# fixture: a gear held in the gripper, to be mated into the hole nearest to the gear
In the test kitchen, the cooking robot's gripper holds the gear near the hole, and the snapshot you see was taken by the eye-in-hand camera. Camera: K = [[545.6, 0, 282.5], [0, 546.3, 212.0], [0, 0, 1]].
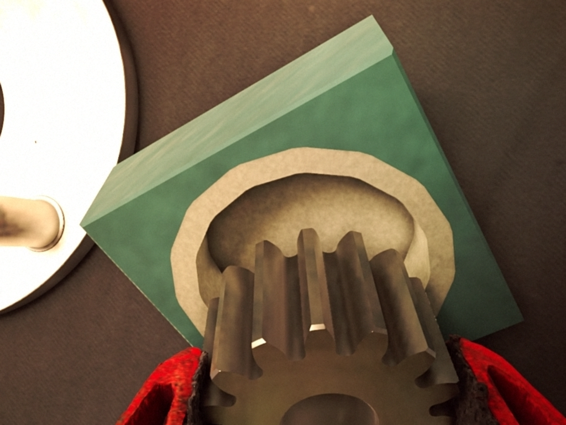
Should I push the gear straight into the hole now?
No. Move the gear 6 mm closer to the camera. Then slide it straight in.
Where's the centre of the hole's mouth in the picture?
(312, 276)
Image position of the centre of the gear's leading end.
(317, 317)
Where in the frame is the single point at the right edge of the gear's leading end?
(425, 309)
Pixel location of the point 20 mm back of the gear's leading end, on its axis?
(326, 400)
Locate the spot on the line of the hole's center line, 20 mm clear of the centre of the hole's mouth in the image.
(317, 350)
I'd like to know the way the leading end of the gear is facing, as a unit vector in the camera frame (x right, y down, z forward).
[-0.02, -0.52, 0.86]
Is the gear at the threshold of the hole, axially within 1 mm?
No
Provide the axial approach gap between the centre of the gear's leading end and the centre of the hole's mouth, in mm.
6 mm
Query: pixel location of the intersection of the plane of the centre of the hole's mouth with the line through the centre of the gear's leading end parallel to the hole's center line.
(315, 299)
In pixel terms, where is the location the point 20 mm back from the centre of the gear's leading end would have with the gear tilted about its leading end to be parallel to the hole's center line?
(323, 401)
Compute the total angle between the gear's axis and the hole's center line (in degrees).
1°
